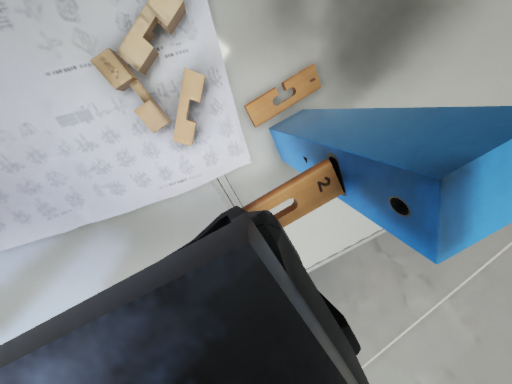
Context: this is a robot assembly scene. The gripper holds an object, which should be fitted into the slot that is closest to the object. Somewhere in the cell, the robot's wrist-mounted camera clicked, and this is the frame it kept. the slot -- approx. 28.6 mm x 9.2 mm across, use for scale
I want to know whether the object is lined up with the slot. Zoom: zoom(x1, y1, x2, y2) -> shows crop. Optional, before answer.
zoom(250, 120, 380, 250)
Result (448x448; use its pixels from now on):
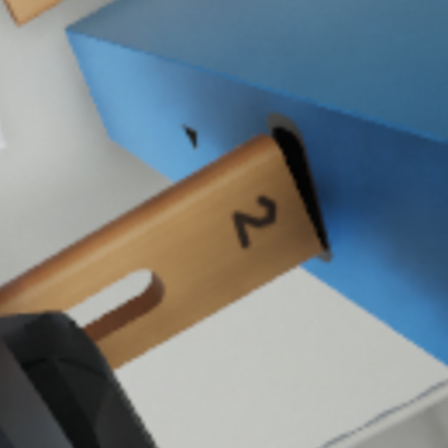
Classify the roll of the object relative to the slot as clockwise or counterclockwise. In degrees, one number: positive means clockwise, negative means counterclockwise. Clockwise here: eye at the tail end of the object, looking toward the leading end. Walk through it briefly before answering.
Across its leading end, its midline runs from (264, 133) to (314, 250)
Matched to the slot, that would run from (269, 136) to (309, 247)
So it's rolled about 8° counterclockwise
Answer: -8
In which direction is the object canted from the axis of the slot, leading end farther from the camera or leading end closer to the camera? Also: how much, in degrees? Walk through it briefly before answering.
If it were straight, the object would be seen about 67° from end-on
It's seen about 72° from end-on
Its tail end leans 72 - 67 = 5° farther from the camera, so its leading end points closer to the camera
Answer: 5° closer
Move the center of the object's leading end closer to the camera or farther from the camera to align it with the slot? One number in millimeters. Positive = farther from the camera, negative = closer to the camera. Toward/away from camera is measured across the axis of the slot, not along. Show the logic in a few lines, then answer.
Leading end at (290, 194), slot at (300, 190)
Gap along the axis ≈ 2.2 mm
Pushed straight in, it lands at (300, 189)
Its miss has a component of 0.6 px closer to the camera
Scale that way ≈ 2.23 px/mm
Offset = 0.6 / 2.23 = 0.3 mm
Answer: 0.3
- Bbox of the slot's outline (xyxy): [273, 126, 326, 249]
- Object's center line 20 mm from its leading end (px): (201, 245)
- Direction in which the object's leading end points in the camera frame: [0.86, -0.51, -0.07]
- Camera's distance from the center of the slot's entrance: 13.7 cm
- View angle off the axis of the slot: 66°
